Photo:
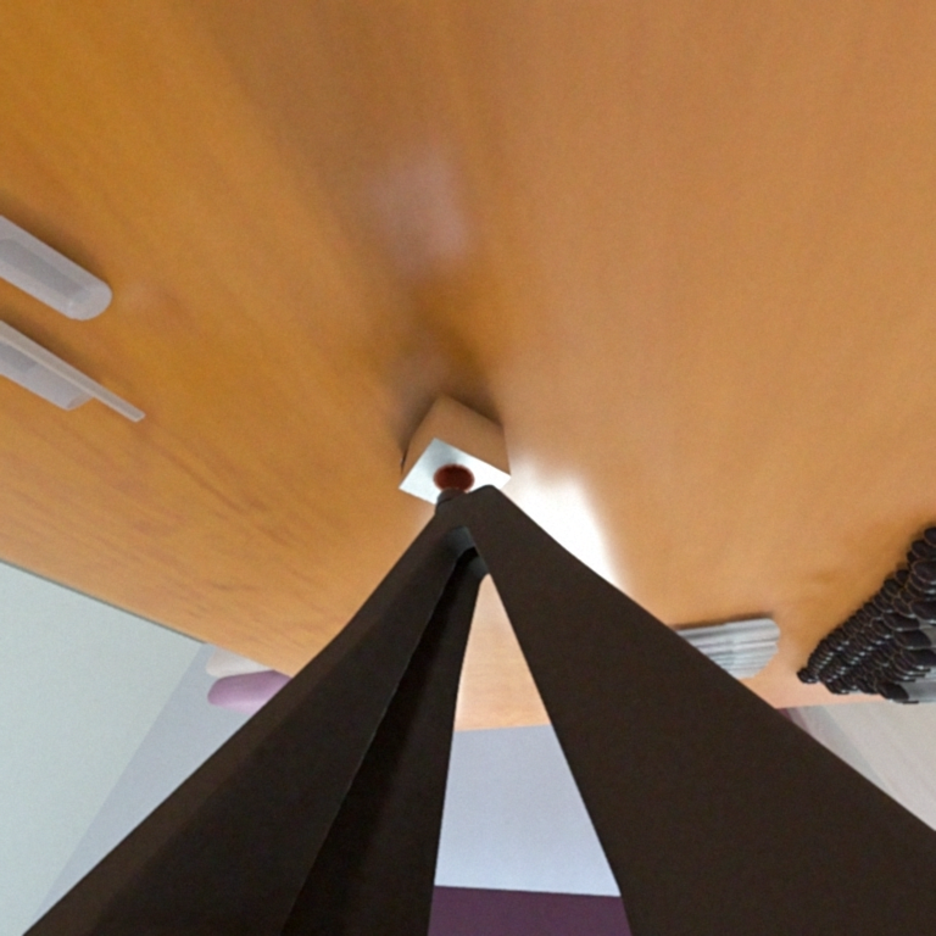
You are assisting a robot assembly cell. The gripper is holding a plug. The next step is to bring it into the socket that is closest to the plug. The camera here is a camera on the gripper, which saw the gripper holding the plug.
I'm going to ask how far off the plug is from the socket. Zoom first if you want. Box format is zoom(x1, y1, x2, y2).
zoom(380, 430, 510, 560)
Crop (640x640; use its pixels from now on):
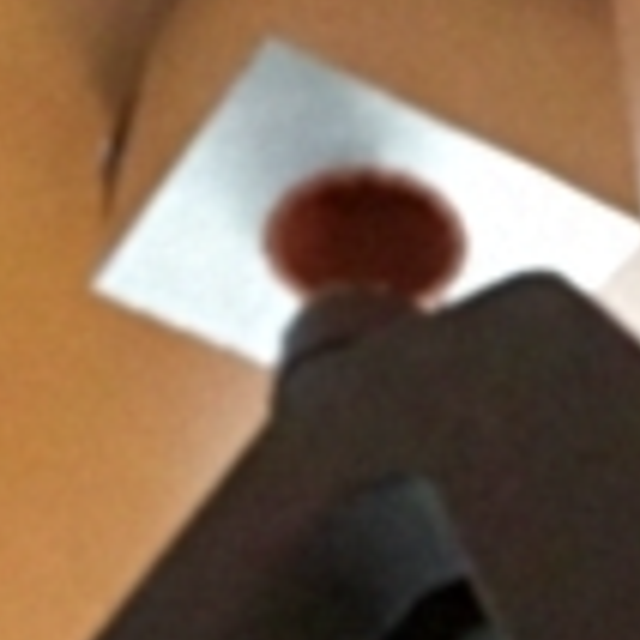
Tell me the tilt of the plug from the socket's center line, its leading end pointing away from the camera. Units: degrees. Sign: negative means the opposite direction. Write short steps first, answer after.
Leading end at (361, 343)
10 mm back along its center line: (352, 467)
If it were straight, that would be at (353, 492)
The difference has a component of 22.4 px nearer to the camera
At about 13.13 px/mm, that's 22.4 / 13.13 = 1.7 mm
Its rear end leans asin(1.7 / 10) = 10° that way, so its leading end points further from the camera
Final answer: 10
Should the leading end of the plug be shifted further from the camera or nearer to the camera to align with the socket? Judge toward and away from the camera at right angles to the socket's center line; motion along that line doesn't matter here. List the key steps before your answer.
Leading end at (361, 343), socket at (366, 246)
Gap along the axis ≈ 3.3 mm
Pushed straight in, it lands at (363, 299)
Its miss has a component of 53.2 px further from the camera
Scale that way ≈ 13.25 px/mm
Offset = 53.2 / 13.25 = 4.0 mm
Final answer: nearer
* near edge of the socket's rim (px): (370, 176)
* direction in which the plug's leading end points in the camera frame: [0.00, -0.51, 0.86]
